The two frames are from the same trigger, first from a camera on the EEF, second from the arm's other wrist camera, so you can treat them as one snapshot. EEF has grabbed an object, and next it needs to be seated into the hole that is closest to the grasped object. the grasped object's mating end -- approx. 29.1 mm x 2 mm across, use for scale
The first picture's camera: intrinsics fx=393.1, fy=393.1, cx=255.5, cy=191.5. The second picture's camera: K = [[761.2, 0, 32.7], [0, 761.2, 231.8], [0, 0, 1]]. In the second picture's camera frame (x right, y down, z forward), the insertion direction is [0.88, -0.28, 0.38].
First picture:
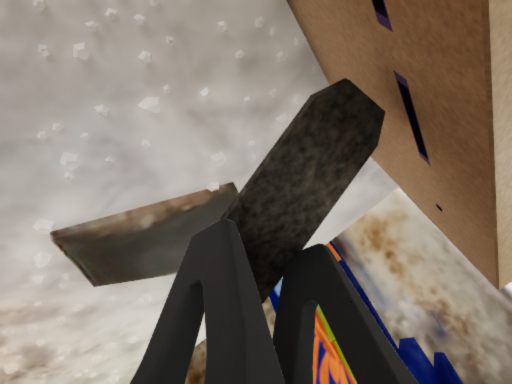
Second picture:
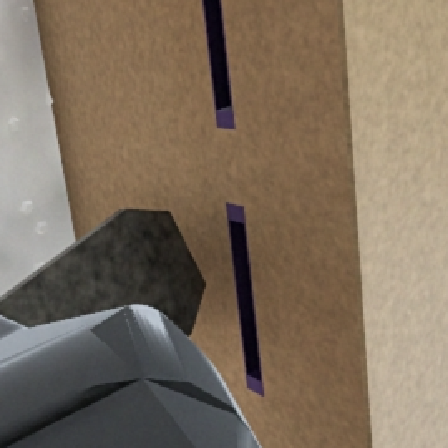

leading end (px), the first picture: (366, 95)
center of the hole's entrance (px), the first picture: (414, 124)
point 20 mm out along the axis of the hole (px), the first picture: (349, 171)
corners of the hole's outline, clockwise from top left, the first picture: (397, 80), (407, 88), (428, 159), (419, 151)
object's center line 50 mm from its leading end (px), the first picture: (254, 248)
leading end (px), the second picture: (184, 247)
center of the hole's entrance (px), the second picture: (245, 302)
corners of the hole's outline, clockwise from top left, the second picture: (228, 219), (244, 223), (261, 381), (246, 374)
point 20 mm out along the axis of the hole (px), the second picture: (155, 338)
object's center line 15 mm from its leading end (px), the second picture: (131, 294)
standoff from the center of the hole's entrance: 5.8 mm
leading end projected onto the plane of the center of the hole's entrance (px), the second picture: (209, 239)
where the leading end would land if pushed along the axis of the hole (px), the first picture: (385, 80)

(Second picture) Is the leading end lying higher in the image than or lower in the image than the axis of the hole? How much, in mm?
higher, 13.2 mm

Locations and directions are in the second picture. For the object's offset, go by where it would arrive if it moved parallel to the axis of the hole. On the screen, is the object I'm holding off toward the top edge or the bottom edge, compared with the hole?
top

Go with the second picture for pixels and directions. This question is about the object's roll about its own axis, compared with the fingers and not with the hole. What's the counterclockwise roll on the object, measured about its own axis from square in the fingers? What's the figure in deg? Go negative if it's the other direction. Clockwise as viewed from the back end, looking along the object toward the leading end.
1

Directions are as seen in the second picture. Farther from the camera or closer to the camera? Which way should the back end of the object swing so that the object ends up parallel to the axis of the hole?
farther

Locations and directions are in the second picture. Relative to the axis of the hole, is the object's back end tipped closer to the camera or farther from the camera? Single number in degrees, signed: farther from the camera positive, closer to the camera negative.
-3

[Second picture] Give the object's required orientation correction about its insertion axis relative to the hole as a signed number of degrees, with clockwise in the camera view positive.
9°

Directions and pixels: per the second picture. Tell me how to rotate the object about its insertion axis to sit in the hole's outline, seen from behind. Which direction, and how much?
Clockwise, 9 degrees

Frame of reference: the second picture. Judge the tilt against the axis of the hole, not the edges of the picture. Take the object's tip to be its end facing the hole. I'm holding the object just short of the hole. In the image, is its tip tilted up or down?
Up

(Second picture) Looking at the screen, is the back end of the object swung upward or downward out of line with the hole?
downward

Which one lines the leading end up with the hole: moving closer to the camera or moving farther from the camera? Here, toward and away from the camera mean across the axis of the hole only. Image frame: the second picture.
closer

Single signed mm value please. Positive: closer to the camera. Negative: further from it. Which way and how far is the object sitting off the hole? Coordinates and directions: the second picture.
-2.9

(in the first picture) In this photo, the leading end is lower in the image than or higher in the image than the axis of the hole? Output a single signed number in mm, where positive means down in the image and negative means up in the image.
-13.1

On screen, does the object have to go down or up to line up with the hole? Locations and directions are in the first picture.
Down

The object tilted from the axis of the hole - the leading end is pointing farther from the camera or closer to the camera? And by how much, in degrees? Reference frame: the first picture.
closer, 6°

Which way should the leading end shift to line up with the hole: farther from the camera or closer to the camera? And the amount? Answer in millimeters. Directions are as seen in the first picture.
farther, 3.1 mm
